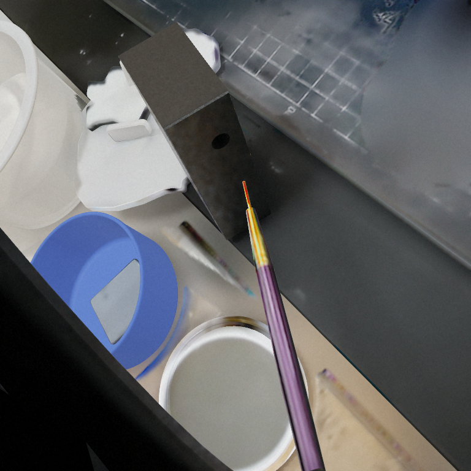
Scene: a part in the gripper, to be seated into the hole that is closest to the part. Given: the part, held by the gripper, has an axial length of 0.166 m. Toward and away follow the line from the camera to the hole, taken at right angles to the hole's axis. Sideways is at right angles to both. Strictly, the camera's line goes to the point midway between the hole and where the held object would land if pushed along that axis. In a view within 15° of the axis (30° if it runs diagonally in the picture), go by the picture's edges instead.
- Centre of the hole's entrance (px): (220, 141)
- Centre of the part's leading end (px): (243, 181)
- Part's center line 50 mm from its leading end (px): (273, 306)
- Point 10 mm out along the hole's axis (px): (234, 161)
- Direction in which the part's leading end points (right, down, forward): [-0.16, -0.77, 0.61]
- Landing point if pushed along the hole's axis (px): (225, 154)
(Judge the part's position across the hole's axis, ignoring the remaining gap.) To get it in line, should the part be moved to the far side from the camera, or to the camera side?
To the camera side, 8 mm.
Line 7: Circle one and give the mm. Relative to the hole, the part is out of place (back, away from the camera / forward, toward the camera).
Back, away from the camera, 8 mm
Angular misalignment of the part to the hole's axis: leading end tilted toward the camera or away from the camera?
Away
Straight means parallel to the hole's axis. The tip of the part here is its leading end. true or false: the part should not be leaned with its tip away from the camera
true
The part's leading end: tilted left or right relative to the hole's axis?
Right
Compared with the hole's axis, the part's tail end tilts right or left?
Left
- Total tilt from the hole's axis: 19°
